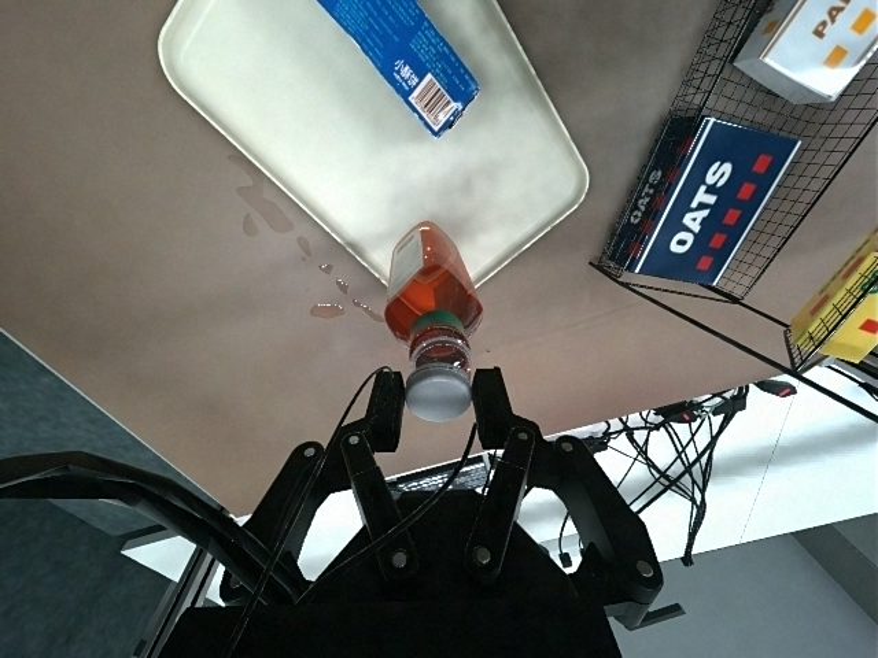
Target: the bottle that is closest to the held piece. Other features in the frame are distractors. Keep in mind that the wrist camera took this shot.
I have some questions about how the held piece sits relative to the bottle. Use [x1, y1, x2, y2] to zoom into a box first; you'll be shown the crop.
[380, 330, 520, 470]
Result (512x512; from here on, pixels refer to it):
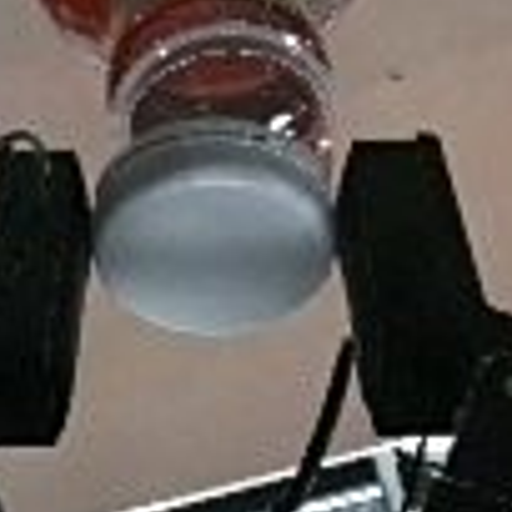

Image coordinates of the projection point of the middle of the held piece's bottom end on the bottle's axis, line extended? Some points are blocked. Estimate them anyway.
(234, 196)

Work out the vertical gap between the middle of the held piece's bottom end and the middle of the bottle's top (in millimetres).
6

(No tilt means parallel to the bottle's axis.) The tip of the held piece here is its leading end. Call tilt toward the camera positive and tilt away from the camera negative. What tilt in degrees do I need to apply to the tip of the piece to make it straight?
-3°

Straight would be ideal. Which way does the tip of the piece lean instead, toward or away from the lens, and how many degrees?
Toward the lens, 3°

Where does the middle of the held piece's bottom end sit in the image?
(213, 207)

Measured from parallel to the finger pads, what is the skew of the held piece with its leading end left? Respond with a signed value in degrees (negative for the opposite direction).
0

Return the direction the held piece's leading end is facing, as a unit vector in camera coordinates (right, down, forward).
[-0.01, -0.58, 0.81]

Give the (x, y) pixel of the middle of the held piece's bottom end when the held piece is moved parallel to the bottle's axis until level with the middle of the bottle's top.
(210, 183)

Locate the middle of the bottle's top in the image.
(231, 172)

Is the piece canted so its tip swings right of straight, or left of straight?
Right

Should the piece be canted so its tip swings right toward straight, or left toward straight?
Left

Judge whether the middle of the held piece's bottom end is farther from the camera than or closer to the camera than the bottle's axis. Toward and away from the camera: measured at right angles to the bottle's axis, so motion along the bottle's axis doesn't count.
farther
